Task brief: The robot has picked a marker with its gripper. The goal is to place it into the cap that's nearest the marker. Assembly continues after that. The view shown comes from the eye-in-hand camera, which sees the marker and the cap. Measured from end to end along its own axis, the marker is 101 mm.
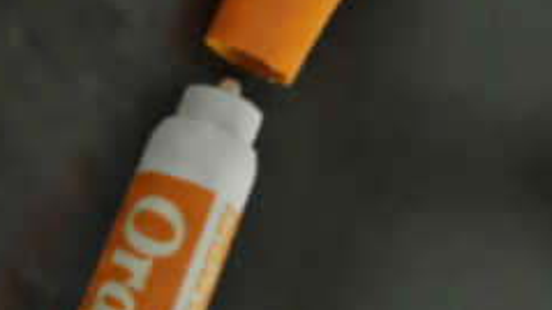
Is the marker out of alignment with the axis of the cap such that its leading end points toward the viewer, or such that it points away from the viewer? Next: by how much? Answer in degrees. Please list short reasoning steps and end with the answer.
If it were straight, the marker would be seen about 82° from end-on
It's seen about 69° from end-on
Its back end leans 82 - 69 = 13° toward the viewer, so its leading end points away from the viewer
So: away, 13 deg
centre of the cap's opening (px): [247, 61]
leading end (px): [232, 80]
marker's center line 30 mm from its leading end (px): [163, 260]
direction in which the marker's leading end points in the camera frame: [0.34, -0.89, 0.31]
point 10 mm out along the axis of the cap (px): [218, 119]
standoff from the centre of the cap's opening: 3.8 mm
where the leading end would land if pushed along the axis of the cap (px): [243, 58]
